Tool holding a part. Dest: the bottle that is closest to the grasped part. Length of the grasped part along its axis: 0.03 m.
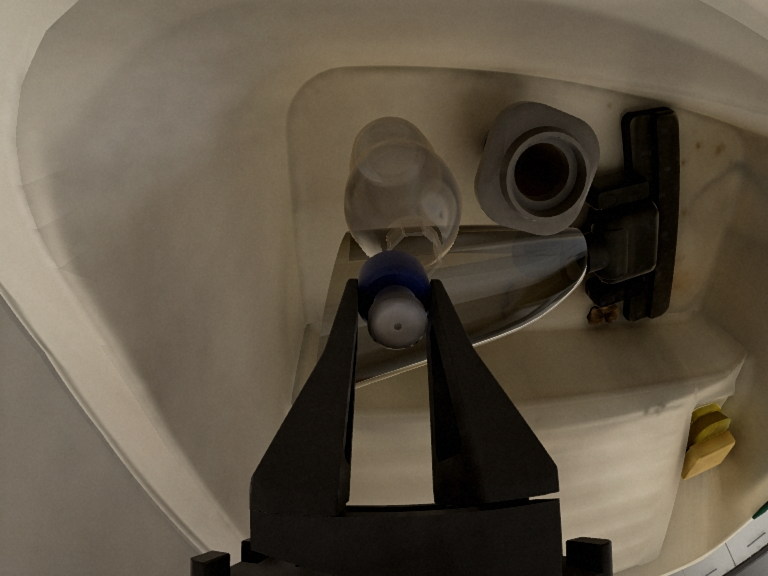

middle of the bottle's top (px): (415, 257)
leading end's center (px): (392, 283)
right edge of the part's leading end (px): (427, 277)
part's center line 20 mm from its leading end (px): (395, 310)
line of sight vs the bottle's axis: 28 degrees
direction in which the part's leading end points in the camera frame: [-0.04, -0.44, 0.90]
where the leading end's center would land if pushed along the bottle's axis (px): (391, 279)
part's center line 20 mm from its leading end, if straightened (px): (395, 315)
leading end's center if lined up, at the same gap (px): (416, 261)

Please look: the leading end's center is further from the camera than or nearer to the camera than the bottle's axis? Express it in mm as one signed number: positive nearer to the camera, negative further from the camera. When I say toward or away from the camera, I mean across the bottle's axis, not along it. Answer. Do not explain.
-8

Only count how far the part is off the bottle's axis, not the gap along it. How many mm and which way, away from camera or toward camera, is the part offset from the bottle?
8 mm away from the camera.

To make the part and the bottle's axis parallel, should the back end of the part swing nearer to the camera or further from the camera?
further

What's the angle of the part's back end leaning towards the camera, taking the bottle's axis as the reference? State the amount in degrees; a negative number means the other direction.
+5
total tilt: 5 degrees
